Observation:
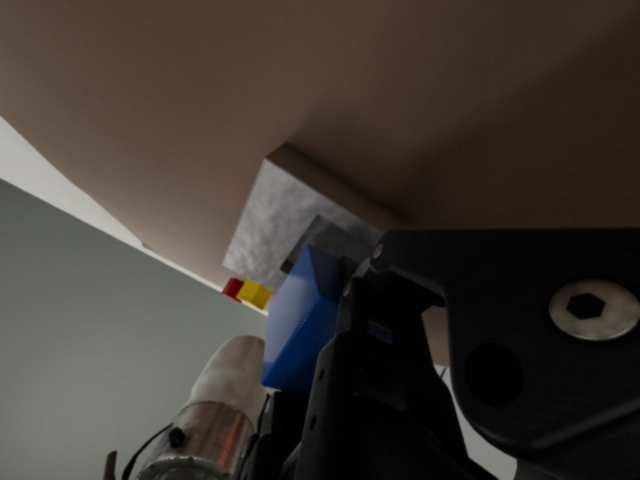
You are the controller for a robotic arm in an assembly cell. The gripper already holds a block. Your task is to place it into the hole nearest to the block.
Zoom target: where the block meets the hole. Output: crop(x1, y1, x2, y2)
crop(200, 150, 450, 400)
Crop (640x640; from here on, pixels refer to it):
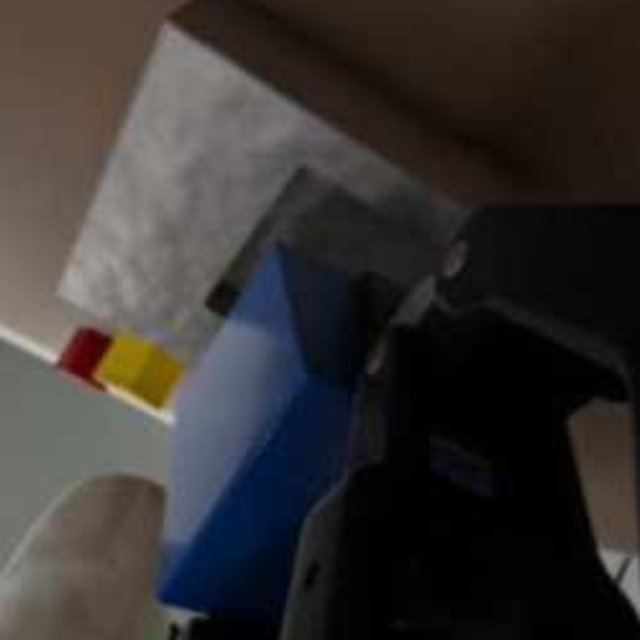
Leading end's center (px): (313, 362)
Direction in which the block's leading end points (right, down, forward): [-0.14, -0.37, 0.92]
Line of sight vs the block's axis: 36 degrees
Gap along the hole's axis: 13.1 mm
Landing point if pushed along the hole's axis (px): (322, 324)

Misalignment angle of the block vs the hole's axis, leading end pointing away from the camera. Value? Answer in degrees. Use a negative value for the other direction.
16

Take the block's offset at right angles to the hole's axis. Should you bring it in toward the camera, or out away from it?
In toward the camera

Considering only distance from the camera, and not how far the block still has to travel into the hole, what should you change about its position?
Move it closer to the camera

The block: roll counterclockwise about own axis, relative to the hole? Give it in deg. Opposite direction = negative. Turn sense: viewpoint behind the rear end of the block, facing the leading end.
0

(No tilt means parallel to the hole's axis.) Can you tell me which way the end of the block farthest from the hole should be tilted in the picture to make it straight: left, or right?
Left

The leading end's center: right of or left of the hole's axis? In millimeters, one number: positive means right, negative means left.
-2.7

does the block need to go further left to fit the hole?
no
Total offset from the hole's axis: 11.3 mm
